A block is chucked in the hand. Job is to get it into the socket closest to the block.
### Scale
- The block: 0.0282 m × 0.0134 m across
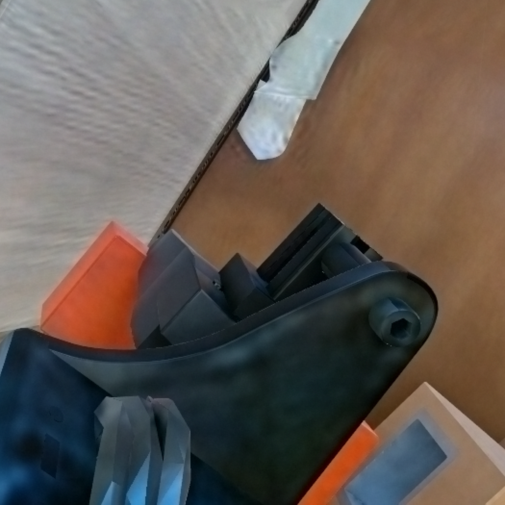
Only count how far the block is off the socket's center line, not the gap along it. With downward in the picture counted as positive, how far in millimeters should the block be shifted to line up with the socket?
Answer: -8 mm
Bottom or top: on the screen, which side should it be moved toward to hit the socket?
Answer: top
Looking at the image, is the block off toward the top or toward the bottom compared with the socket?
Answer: It's off toward the bottom of the image.
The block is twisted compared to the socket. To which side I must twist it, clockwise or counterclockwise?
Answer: Clockwise
